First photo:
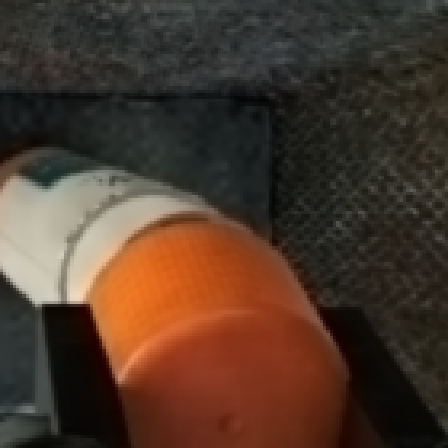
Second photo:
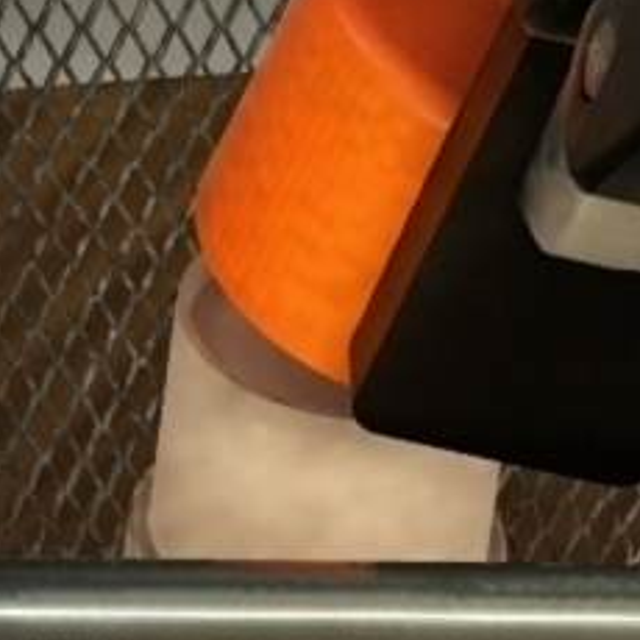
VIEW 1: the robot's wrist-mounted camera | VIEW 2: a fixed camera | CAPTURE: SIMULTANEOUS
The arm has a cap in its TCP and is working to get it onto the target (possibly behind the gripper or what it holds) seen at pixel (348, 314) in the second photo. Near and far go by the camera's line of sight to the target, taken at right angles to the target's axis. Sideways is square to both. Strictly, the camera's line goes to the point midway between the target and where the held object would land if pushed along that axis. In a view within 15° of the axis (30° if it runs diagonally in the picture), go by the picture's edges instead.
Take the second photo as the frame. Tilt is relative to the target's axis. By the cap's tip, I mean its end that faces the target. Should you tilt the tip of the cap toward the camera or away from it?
toward

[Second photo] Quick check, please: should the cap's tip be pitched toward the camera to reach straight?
Yes

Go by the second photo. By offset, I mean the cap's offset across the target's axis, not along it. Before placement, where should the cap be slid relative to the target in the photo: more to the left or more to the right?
It should be slid more to the left.

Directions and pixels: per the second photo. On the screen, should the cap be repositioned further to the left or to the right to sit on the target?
It should be repositioned further to the left.

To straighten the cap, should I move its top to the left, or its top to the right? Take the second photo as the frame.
Top to the left

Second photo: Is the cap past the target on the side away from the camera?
No

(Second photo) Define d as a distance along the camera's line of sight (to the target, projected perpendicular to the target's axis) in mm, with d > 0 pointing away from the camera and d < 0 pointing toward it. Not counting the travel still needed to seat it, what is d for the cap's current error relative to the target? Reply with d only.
-1
